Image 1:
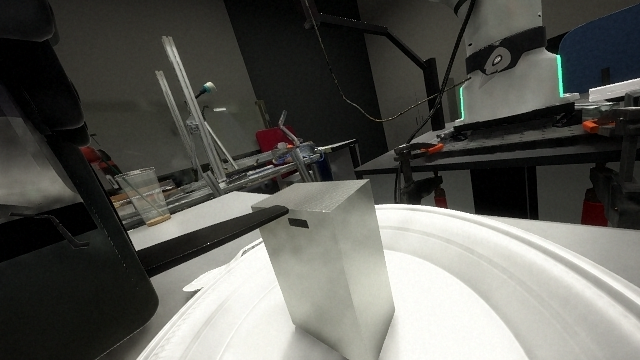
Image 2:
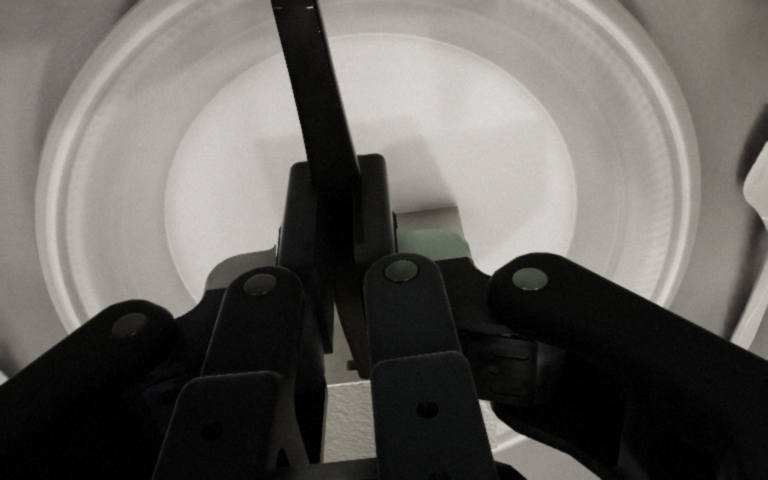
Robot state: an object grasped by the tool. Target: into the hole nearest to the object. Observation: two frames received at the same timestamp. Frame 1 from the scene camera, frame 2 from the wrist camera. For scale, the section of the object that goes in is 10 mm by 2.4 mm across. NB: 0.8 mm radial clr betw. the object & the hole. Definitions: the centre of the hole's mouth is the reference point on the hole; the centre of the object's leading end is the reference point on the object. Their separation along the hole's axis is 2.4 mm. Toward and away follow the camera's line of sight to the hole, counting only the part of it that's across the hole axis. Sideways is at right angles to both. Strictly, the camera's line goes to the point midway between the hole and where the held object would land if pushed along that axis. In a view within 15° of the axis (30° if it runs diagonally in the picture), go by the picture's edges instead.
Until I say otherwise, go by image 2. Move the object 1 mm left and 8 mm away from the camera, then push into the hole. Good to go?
No. Swing the object's tail end 8° away from the camera, pivoting on its leading end. Roll it 10° counterclockwise, as seen from its tail end. Then make that move, and slide it straight in.

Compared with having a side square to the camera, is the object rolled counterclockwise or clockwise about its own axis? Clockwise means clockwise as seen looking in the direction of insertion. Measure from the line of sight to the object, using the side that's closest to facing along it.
Clockwise
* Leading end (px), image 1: x=284, y=208
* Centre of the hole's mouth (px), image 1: x=297, y=222
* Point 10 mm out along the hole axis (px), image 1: x=280, y=235
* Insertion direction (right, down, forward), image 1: [0.59, -0.33, 0.74]
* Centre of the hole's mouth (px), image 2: x=367, y=363
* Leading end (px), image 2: x=374, y=378
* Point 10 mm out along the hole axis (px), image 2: x=362, y=337
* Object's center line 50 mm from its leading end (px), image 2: x=344, y=243
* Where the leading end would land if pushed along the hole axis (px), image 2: x=376, y=384
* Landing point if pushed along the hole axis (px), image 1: x=288, y=205
